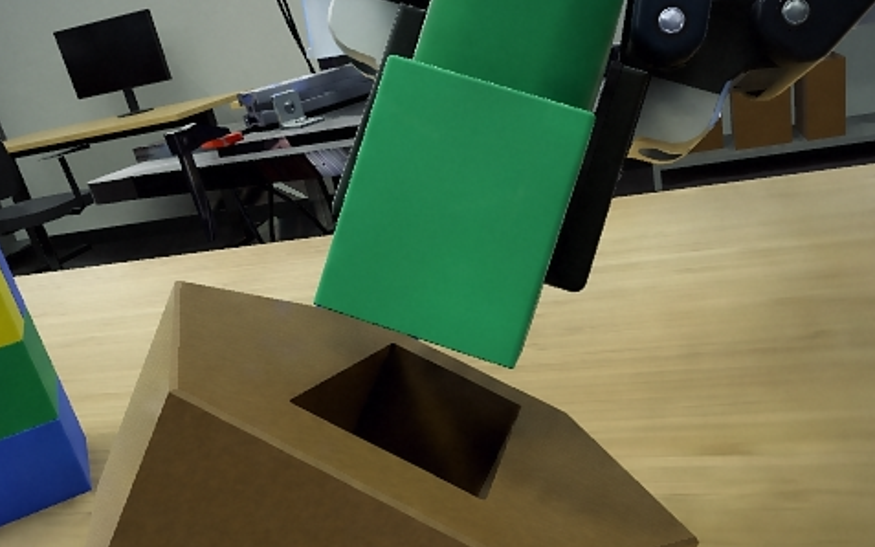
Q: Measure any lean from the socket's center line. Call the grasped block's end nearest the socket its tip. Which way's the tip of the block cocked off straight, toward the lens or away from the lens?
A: Toward

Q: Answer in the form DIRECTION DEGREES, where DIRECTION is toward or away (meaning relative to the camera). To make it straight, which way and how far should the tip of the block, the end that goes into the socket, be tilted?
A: away 7

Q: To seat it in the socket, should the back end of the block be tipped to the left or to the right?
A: right

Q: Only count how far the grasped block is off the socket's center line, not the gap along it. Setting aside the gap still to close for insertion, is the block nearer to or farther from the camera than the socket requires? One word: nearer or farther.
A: farther

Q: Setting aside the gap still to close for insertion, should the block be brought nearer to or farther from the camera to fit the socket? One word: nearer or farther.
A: nearer

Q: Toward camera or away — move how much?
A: 2.2 mm toward the camera.

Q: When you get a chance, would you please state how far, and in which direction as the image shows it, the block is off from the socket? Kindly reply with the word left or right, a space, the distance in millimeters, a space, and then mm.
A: left 4.0 mm

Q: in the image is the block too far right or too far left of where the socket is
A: too far left

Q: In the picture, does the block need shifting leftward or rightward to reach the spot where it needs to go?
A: It needs shifting rightward.
